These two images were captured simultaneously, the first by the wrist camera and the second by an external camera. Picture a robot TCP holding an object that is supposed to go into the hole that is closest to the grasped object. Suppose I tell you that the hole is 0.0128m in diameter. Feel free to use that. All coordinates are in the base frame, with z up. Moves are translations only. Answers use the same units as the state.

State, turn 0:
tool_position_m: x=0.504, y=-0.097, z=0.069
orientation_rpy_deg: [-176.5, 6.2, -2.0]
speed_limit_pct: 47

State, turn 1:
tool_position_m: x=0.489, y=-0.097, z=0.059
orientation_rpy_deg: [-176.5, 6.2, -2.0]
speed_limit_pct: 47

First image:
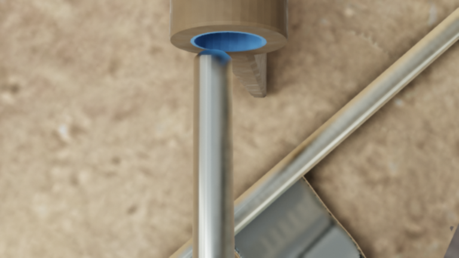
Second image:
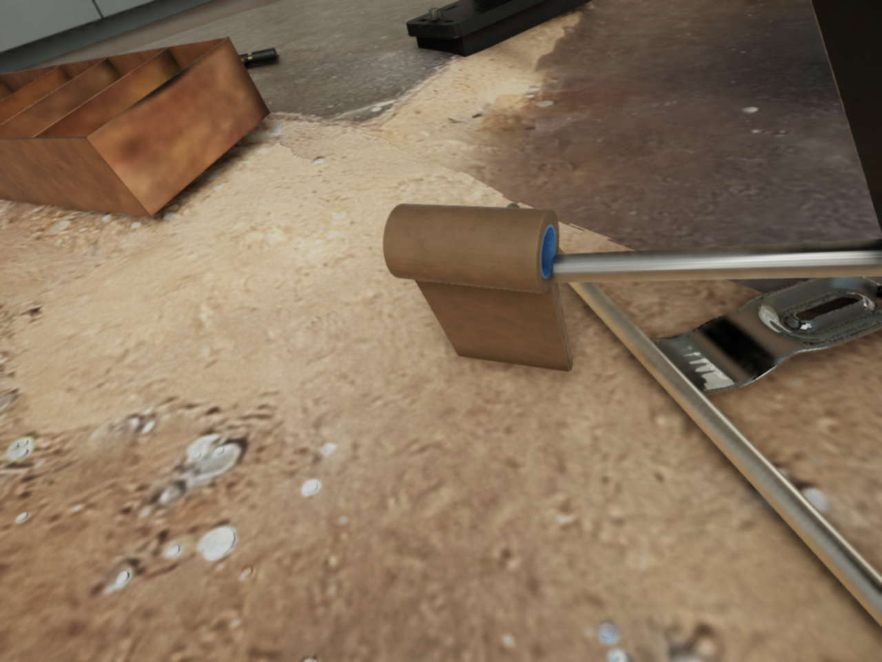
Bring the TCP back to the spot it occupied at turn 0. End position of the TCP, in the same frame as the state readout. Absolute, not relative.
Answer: x=0.504, y=-0.097, z=0.069
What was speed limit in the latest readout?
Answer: 47%
